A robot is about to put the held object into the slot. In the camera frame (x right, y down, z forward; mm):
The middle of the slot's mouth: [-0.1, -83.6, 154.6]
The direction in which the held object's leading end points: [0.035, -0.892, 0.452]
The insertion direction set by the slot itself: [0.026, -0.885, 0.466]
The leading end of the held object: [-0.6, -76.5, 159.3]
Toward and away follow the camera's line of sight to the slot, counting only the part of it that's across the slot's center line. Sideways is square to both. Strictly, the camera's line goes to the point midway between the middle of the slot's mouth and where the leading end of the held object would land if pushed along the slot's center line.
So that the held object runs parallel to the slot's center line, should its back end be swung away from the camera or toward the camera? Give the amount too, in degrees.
Toward, 1°

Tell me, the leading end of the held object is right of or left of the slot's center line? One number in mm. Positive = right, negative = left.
0.0

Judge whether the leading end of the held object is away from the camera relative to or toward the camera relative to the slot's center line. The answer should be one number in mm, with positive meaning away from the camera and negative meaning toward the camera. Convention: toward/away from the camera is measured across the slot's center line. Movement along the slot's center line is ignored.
7.5

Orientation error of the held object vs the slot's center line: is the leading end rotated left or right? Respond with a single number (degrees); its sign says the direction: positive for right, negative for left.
0
